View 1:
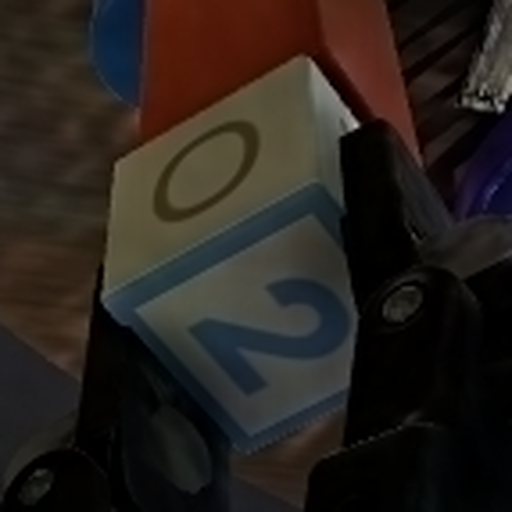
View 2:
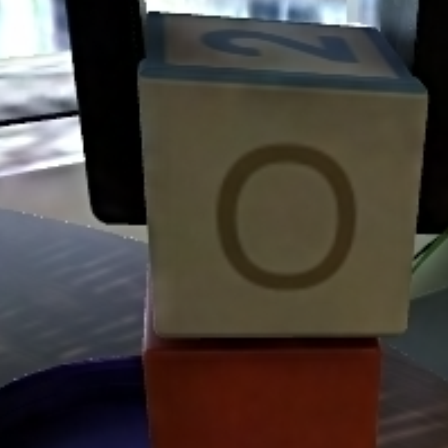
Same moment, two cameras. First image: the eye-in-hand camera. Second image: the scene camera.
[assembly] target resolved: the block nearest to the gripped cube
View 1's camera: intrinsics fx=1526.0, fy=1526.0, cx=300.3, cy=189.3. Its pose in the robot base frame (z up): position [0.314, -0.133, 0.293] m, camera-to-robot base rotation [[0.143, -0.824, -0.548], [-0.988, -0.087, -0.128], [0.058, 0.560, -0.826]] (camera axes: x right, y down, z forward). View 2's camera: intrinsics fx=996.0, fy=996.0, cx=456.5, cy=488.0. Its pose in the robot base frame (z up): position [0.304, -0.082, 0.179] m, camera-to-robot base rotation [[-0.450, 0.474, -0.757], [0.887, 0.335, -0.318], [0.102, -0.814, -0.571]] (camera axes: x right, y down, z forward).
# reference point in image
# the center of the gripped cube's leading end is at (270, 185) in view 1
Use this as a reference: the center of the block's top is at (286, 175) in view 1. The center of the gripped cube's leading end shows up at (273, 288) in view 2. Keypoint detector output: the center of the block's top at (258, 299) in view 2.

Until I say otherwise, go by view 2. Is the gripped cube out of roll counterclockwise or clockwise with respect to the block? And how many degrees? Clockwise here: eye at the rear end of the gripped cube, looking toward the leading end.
Counterclockwise, 1°
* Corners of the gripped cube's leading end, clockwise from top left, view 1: (110, 160), (305, 47), (424, 209), (238, 308)
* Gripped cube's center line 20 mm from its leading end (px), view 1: (275, 276)
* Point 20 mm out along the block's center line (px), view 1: (293, 264)
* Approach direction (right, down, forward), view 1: [-0.06, -0.56, 0.83]
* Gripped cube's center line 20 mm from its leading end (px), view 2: (275, 136)
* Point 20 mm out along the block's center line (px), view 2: (256, 149)
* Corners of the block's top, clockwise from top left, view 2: (146, 254), (352, 256), (385, 349), (140, 352)
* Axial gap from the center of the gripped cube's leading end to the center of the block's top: 2.0 mm
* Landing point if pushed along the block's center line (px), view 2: (273, 302)
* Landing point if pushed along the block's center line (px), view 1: (269, 177)
